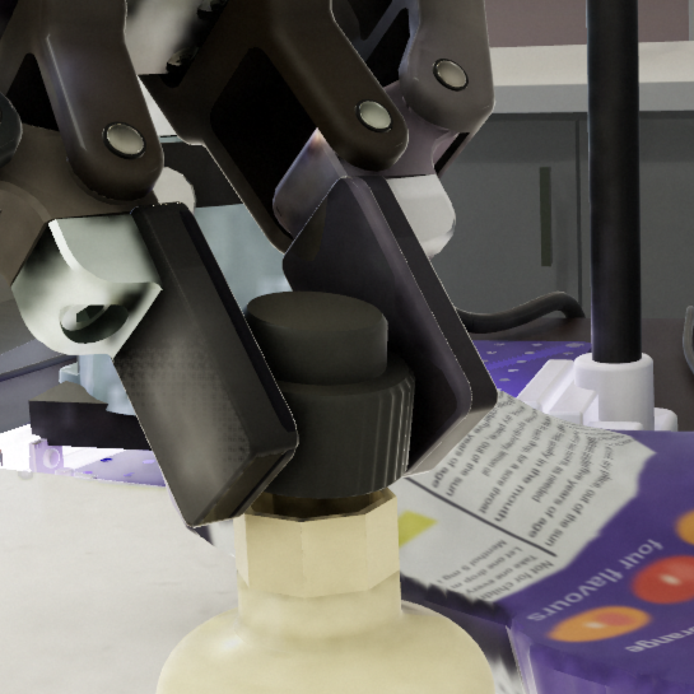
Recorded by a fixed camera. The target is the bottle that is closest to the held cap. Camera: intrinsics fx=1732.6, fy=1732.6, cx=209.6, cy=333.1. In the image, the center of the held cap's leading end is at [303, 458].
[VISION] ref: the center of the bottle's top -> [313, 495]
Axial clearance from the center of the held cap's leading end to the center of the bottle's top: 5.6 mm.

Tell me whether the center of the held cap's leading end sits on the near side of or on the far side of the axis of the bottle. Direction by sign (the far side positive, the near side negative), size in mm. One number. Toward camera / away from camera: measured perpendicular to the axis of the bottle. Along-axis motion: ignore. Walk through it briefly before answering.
Bottom at [303, 458], bottle at [313, 495]
Gap along the axis ≈ 5.6 mm
Pushed straight on, it lands at [306, 499]
Its miss has a component of 3.3 px to the near side
Scale that way ≈ 2.24 px/mm
Offset = 3.3 / 2.24 = 1.5 mm
=> -1.5

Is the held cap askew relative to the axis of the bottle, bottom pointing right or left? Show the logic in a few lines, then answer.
Bottom at [303, 458]
20 mm back along its center line: [314, 314]
If it were straight, that would be at [296, 310]
The difference has a component of 18.2 px right
At about 7.73 px/mm, that's 18.2 / 7.73 = 2.4 mm
Its upper end leans asin(2.4 / 20) = 7° that way, so its bottom points left
=> Left

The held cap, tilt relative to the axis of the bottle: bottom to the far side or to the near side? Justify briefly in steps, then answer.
If it were straight, the held cap would be seen about 74° from end-on
It's seen about 68° from end-on
Its upper end leans 74 - 68 = 6° to the near side, so its bottom points to the far side
=> Far side
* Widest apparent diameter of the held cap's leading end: 207 px
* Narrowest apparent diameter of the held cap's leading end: 76 px
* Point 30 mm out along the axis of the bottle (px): [301, 275]
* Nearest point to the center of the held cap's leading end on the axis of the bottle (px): [311, 455]
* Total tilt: 9°
